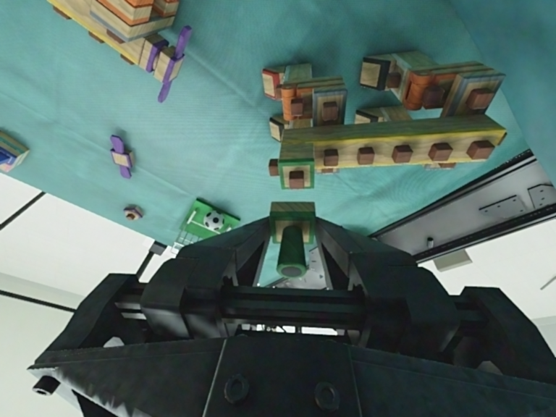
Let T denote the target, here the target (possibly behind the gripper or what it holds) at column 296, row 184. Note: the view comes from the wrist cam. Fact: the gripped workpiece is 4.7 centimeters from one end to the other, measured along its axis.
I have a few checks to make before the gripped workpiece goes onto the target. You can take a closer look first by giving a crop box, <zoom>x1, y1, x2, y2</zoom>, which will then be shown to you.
<zoom>230, 150, 360, 280</zoom>
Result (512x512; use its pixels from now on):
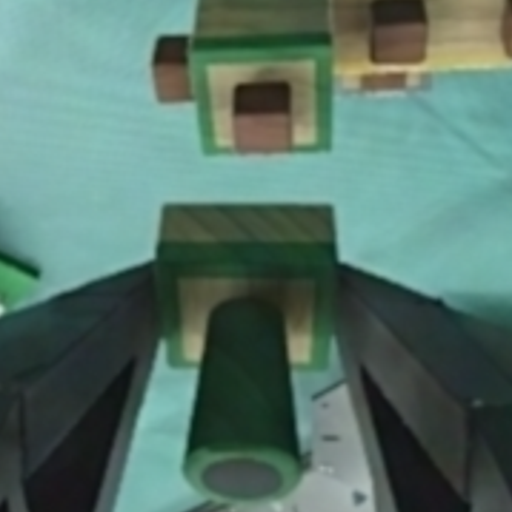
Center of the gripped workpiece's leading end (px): (248, 258)
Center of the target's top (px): (261, 137)
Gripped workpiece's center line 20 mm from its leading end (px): (245, 340)
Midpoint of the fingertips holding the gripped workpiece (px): (247, 273)
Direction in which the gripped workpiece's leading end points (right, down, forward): [0.07, -0.71, 0.71]
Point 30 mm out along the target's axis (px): (257, 235)
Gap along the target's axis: 34.4 mm
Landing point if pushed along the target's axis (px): (254, 143)
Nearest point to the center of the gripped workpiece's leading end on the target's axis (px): (256, 252)
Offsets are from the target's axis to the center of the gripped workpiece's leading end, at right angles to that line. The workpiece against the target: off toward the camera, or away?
away
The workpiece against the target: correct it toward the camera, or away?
toward the camera
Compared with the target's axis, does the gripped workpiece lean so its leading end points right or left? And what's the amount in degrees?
Left, 1 deg
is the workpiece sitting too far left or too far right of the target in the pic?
too far left
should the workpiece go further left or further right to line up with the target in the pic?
further right
